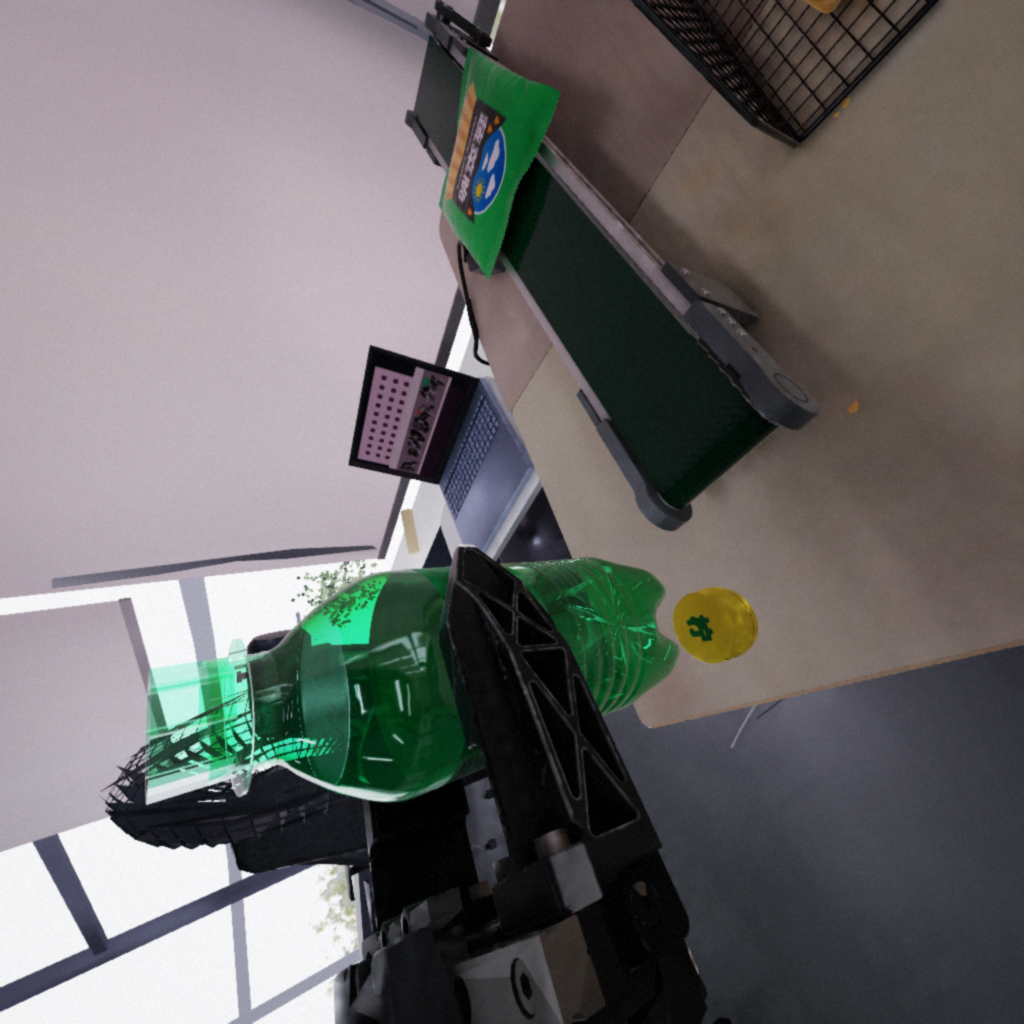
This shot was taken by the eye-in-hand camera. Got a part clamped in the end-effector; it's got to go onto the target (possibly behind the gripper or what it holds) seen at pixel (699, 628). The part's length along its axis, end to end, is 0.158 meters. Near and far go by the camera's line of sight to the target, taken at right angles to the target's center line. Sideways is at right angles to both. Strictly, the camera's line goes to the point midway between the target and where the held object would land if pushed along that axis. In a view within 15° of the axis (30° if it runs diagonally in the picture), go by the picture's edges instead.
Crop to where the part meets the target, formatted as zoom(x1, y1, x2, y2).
zoom(520, 490, 810, 780)
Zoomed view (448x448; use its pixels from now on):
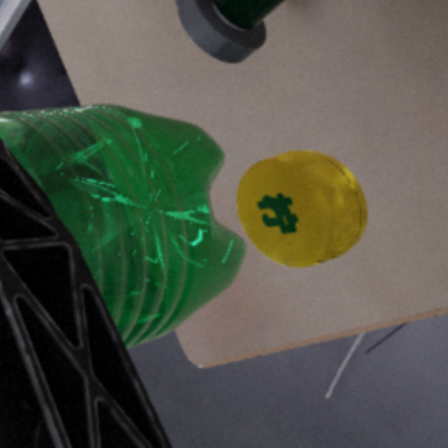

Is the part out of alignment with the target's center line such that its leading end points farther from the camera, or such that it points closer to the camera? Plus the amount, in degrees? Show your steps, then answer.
Leading end at (162, 206)
30 mm back along its center line: (90, 223)
If it were straight, that would be at (78, 229)
The difference has a component of 11.5 px closer to the camera
At about 2.42 px/mm, that's 11.5 / 2.42 = 4.8 mm
Its rear end leans asin(4.8 / 30) = 9° that way, so its leading end points farther from the camera
Answer: Farther, 9°

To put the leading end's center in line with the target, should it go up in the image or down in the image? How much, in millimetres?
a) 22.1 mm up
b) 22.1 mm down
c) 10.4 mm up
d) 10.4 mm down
d

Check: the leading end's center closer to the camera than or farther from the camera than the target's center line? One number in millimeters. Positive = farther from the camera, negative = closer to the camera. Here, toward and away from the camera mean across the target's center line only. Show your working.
Leading end at (162, 206), target at (278, 213)
Gap along the axis ≈ 21.7 mm
Pushed straight on, it lands at (214, 191)
Its miss has a component of 50.6 px farther from the camera
Scale that way ≈ 2.81 px/mm
Offset = 50.6 / 2.81 = 18.0 mm
Answer: 18.0
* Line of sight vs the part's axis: 37°
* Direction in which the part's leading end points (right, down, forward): [0.76, 0.02, 0.64]
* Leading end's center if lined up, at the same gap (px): (224, 231)
